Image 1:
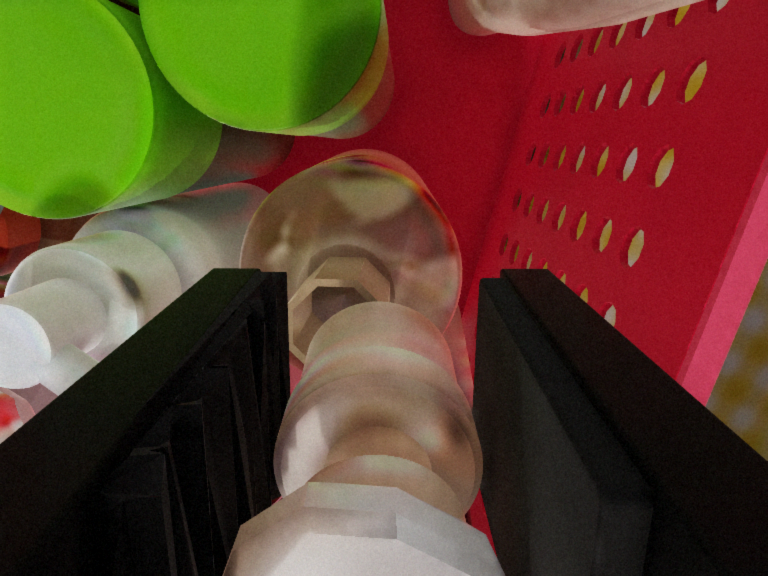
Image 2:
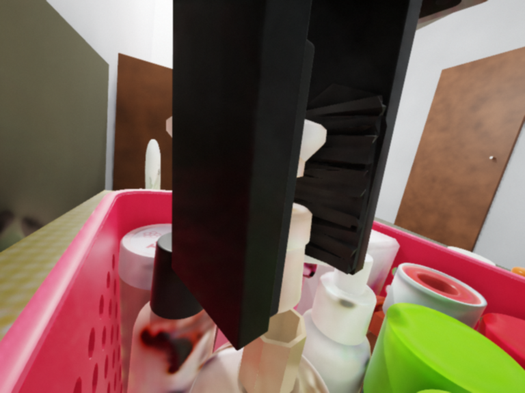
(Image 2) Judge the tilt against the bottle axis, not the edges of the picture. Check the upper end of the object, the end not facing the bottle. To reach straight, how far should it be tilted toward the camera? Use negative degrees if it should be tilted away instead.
2°
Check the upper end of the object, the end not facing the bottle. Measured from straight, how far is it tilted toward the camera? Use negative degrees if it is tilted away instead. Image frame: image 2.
-2°
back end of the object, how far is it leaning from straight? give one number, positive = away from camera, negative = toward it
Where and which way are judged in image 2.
+2°
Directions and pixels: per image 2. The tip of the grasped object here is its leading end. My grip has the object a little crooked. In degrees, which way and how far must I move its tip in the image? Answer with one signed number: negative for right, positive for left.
4°
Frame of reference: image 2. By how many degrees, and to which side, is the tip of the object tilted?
4° to the right
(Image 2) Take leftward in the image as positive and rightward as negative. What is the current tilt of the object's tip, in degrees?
-4°
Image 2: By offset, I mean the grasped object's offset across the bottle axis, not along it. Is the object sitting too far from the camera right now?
No
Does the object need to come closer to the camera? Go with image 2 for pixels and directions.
No.
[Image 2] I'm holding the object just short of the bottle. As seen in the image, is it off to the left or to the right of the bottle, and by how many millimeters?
To the left, 7 mm
